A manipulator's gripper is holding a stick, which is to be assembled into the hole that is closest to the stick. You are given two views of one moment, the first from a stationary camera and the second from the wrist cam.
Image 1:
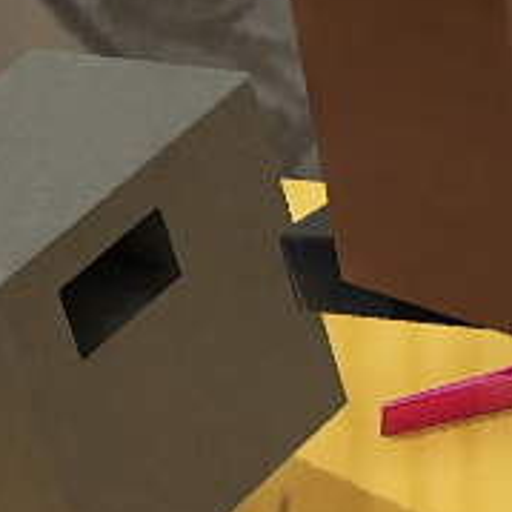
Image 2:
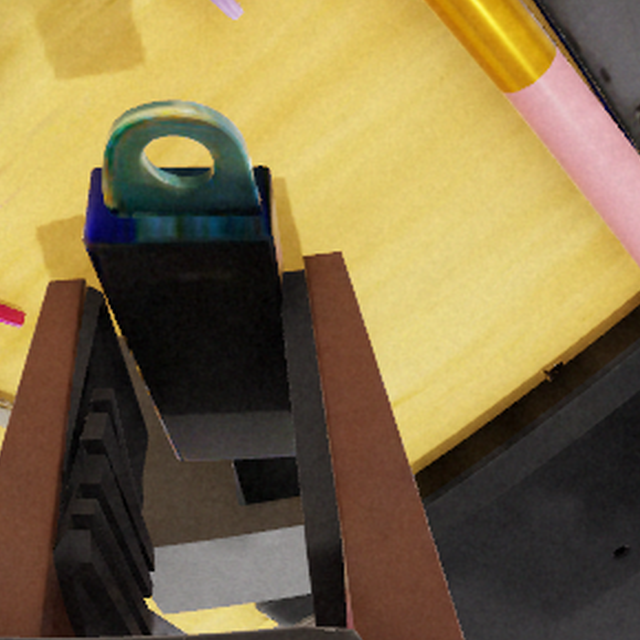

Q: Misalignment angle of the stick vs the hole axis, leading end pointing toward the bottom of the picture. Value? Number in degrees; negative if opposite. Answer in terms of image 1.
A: 3

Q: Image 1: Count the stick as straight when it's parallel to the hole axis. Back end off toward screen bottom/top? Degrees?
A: Toward screen top, 3°

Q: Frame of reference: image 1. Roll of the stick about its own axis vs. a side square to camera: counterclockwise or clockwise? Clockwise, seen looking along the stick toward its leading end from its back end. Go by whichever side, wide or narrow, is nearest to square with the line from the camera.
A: counterclockwise

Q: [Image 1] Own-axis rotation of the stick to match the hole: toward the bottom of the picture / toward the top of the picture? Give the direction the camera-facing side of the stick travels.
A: down

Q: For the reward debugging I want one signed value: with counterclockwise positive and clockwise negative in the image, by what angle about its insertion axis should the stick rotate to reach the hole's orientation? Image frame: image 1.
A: 7°

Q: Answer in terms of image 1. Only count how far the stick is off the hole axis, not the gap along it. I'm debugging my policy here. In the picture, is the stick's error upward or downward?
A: Upward

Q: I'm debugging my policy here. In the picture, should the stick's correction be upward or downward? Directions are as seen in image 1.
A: Downward
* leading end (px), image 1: (336, 237)
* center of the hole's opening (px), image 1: (120, 282)
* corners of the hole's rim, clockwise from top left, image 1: (57, 290), (159, 204), (182, 275), (82, 362)
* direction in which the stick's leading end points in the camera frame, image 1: [-0.64, -0.03, 0.76]
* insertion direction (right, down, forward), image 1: [-0.68, -0.09, 0.73]
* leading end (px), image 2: (240, 432)
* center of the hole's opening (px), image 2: (288, 473)
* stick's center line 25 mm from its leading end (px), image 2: (220, 348)
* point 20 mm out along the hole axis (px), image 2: (277, 418)
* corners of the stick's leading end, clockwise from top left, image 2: (179, 407), (301, 400), (304, 457), (178, 463)
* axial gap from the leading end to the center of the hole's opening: 30.1 mm
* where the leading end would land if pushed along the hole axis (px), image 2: (263, 514)
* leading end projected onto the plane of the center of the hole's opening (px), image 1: (132, 206)
